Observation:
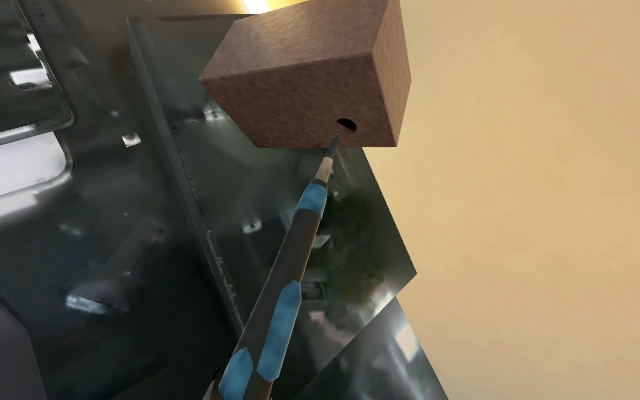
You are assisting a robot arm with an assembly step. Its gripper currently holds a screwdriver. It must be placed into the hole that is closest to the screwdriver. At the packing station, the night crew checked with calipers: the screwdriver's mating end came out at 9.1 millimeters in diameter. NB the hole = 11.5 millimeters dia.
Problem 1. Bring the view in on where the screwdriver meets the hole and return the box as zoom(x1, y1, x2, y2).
zoom(280, 90, 410, 220)
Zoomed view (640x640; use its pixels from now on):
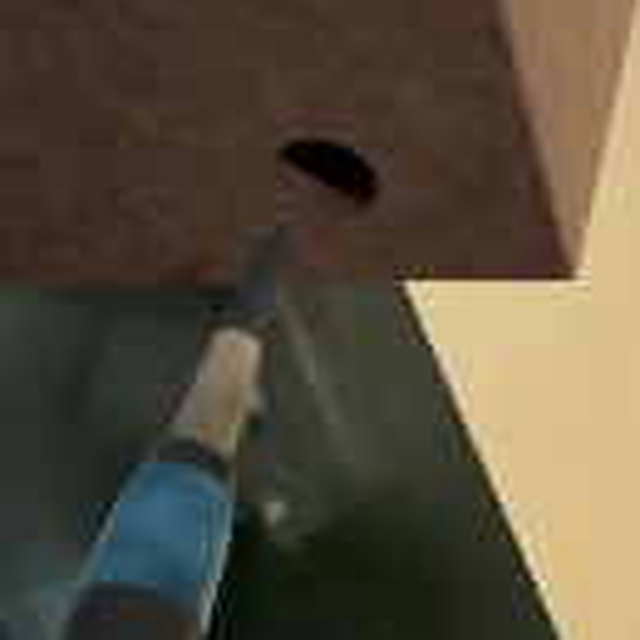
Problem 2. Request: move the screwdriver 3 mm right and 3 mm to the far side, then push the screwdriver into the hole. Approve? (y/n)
No. Tilt the screwdriver's back end 6° to the far side, pivoting on its leading end. Then make that move, and guide it straight in.
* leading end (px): [281, 224]
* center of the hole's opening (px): [324, 178]
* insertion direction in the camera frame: [0.28, -0.88, 0.39]
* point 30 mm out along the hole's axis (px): [247, 421]
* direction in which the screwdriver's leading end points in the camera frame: [0.29, -0.83, 0.48]
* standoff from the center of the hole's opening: 9 mm
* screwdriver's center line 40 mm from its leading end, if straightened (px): [165, 579]
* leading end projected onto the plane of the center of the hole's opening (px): [305, 152]
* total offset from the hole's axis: 4 mm
